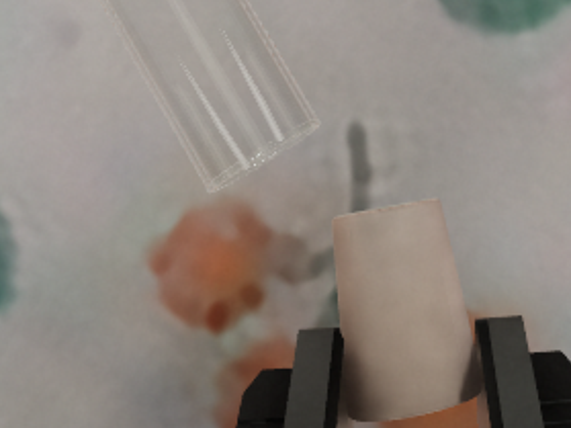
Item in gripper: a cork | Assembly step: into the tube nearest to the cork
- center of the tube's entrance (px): (266, 158)
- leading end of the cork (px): (385, 207)
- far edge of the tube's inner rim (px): (268, 160)
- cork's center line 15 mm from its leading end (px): (402, 315)
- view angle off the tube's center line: 87°
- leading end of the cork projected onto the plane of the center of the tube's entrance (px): (330, 114)
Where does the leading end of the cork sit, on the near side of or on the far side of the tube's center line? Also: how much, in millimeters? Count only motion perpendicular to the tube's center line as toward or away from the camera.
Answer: Can't tell exactly from this view: somewhere between 26 mm to the near side and 4 mm to the near side. A closer look or another angle would help.
